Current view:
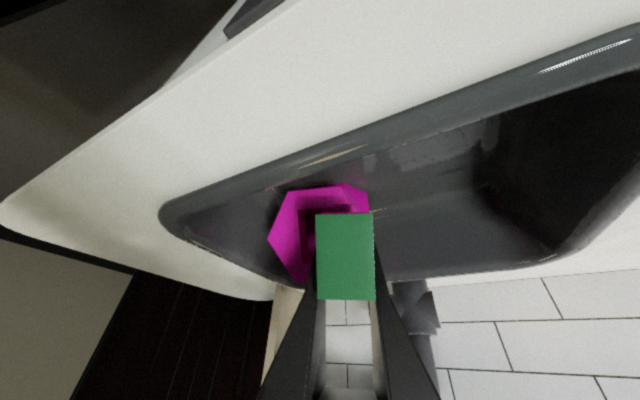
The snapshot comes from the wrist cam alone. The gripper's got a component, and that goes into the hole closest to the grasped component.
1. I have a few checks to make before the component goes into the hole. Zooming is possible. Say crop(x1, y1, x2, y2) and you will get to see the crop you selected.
crop(260, 140, 420, 300)
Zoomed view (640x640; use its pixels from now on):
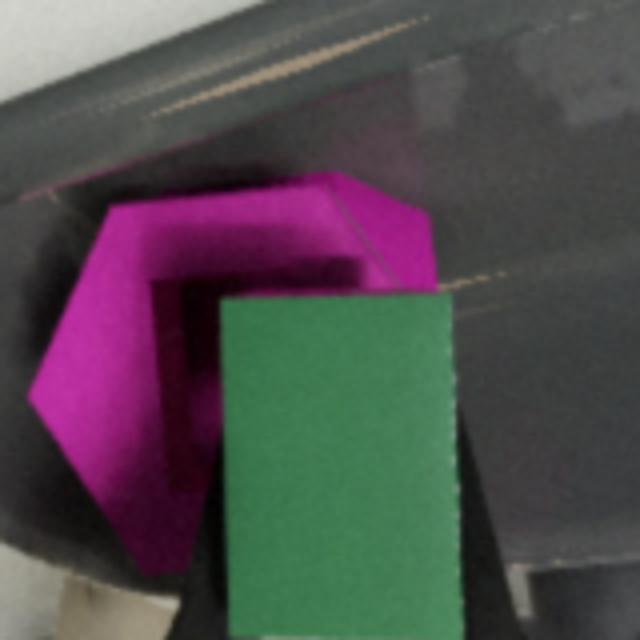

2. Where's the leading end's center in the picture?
[343, 414]

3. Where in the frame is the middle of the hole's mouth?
[229, 381]

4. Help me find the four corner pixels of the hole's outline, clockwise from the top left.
[149, 280], [292, 266], [313, 486], [168, 493]

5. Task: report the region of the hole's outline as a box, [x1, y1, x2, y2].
[149, 266, 313, 493]

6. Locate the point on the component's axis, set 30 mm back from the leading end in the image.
[339, 455]

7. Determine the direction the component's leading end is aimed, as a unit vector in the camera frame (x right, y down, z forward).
[0.13, 0.03, 0.99]

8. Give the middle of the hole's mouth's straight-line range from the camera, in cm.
16.3 cm

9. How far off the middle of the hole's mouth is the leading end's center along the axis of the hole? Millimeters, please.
Can't tell exactly from nearly end-on: probably 17 to 34 mm. A look from the side would help.

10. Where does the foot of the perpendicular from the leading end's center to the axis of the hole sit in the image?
[203, 400]

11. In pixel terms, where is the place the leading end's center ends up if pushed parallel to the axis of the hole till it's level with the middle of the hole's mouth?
[351, 392]

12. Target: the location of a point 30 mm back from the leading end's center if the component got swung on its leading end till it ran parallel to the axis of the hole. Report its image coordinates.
[326, 458]

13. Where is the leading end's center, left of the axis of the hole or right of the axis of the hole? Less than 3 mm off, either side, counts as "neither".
Right
